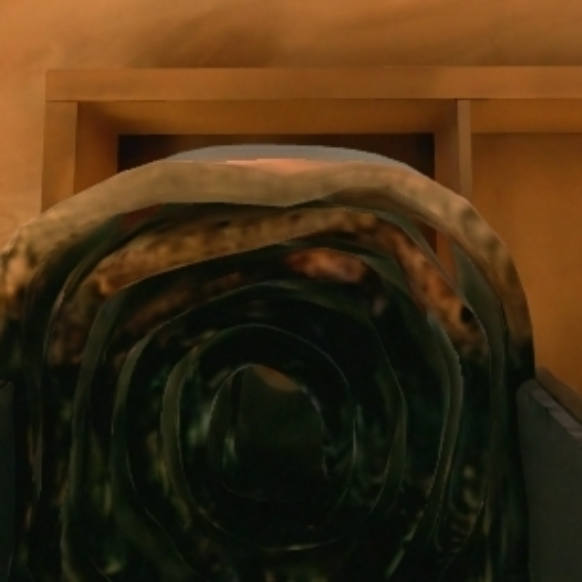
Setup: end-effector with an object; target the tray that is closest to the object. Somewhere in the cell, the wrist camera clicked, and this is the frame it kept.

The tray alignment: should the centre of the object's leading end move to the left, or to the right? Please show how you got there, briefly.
Leading end at [286, 346], tray at [266, 291]
Gap along the axis ≈ 11.1 mm
Pushed straight in, it lands at [288, 343]
Its miss has a component of 22.2 px to the right
Scale that way ≈ 4.84 px/mm
Offset = 22.2 / 4.84 = 4.6 mm
So: left
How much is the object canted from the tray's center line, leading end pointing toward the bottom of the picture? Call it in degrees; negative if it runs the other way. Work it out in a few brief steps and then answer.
Leading end at [286, 346]
50 mm back along its center line: [272, 438]
If it were straight, that would be at [275, 361]
The difference has a component of 77.7 px toward the bottom of the picture
At about 7.06 px/mm, that's 77.7 / 7.06 = 11.0 mm
Its rear end leans asin(11.0 / 50) = 13° that way, so its leading end points toward the top of the picture
So: -13
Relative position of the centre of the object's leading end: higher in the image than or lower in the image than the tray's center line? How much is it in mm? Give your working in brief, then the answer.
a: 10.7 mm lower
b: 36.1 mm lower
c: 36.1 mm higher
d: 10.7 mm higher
Leading end at [286, 346], tray at [266, 291]
Gap along the axis ≈ 11.1 mm
Pushed straight in, it lands at [288, 343]
Its miss has a component of 52.6 px toward the bottom of the picture
Scale that way ≈ 4.92 px/mm
Offset = 52.6 / 4.92 = 10.7 mm
So: a
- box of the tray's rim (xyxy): [62, 97, 469, 496]
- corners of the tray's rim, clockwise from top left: [76, 100], [458, 97], [469, 496], [62, 496]
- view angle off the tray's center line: 3°
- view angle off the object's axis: 15°
